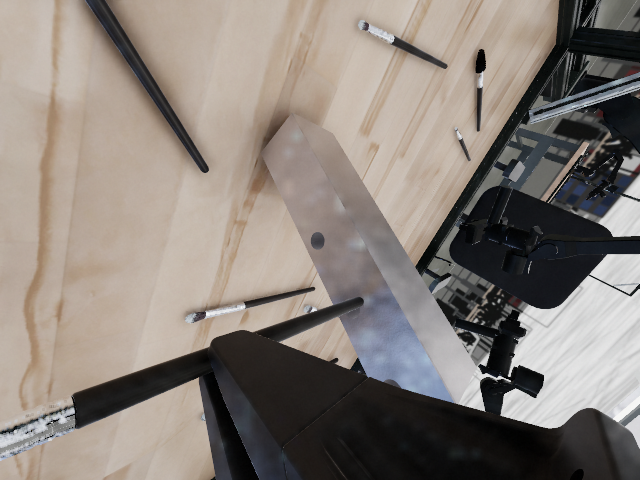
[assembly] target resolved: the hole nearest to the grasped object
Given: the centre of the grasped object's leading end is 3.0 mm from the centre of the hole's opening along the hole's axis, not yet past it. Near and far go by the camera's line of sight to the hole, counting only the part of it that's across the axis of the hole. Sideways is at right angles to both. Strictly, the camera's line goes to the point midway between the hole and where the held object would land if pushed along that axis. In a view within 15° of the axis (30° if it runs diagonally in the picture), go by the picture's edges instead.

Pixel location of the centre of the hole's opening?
(351, 308)

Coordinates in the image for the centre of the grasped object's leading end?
(361, 300)

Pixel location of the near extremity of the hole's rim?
(359, 305)

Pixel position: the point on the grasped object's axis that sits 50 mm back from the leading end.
(287, 329)

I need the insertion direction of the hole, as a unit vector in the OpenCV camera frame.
[0.62, 0.00, 0.78]

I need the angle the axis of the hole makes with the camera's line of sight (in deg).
35°

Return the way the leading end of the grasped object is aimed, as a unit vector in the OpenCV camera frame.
[0.62, -0.02, 0.78]

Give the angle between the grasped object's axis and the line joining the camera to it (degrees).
33°

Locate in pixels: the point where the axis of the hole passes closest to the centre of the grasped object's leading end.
(347, 309)

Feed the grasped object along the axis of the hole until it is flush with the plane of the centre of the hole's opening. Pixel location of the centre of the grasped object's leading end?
(364, 299)

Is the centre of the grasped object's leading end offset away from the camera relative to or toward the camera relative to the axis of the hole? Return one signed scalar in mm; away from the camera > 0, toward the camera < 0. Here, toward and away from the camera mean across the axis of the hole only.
-9.3

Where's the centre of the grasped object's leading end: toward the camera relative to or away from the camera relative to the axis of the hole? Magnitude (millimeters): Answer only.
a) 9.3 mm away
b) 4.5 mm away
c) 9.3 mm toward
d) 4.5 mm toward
c

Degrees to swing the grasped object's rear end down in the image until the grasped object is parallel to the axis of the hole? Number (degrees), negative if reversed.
-1

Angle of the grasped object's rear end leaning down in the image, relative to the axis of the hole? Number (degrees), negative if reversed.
1
